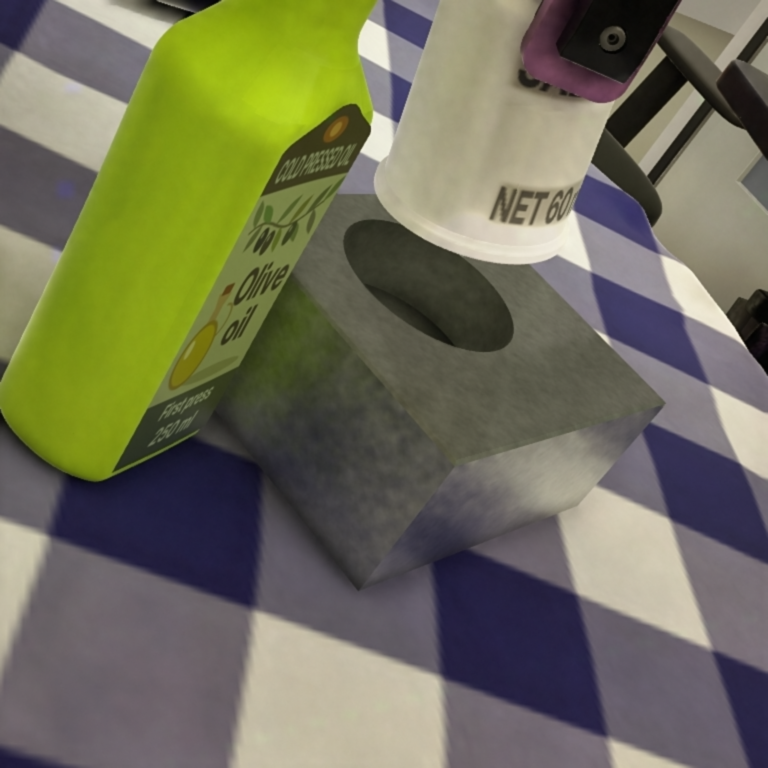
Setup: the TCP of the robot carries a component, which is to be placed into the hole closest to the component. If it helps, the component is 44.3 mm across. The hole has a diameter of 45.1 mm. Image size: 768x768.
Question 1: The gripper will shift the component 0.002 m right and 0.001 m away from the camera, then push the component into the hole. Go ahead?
Not yet. Tilt the component's upper end 13° right and 5° away from the camera, pivoting on its lower end. Then make that move, and push it straight in.
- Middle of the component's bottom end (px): (470, 208)
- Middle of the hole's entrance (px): (430, 283)
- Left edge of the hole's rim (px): (348, 227)
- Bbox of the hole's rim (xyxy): [343, 219, 513, 351]
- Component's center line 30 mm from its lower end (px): (515, 83)
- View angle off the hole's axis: 64°
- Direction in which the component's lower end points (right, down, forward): [-0.27, 0.77, 0.57]
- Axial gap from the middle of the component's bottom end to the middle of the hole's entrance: 0.021 m
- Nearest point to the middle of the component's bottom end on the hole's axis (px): (479, 212)
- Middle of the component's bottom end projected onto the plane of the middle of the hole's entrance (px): (422, 279)
